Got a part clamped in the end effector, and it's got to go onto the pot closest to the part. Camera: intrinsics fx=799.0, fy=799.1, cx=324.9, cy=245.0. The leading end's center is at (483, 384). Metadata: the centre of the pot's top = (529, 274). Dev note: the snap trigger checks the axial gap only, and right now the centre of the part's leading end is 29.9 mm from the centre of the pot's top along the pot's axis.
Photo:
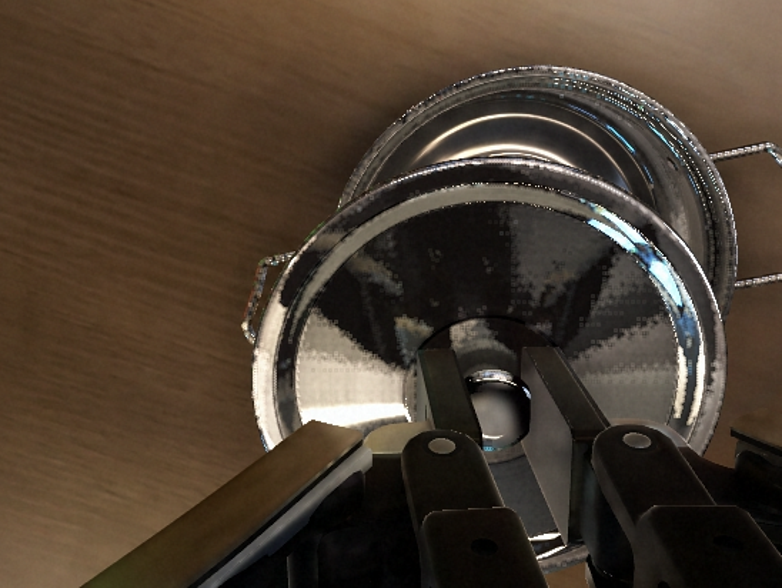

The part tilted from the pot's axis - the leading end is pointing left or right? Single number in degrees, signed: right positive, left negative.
1

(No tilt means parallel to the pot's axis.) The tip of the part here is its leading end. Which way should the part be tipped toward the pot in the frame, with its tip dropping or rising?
dropping

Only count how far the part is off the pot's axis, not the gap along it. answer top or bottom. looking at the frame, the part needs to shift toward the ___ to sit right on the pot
top

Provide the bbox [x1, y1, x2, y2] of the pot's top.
[325, 64, 736, 461]

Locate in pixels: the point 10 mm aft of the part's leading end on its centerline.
(490, 407)

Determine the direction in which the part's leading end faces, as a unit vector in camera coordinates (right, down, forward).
[0.04, -0.31, 0.95]

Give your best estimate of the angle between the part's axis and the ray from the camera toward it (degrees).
29 degrees

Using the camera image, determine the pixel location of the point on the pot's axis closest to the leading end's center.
(560, 309)

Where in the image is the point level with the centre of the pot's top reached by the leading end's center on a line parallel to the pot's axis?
(464, 338)

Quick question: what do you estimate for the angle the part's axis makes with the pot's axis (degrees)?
6 degrees
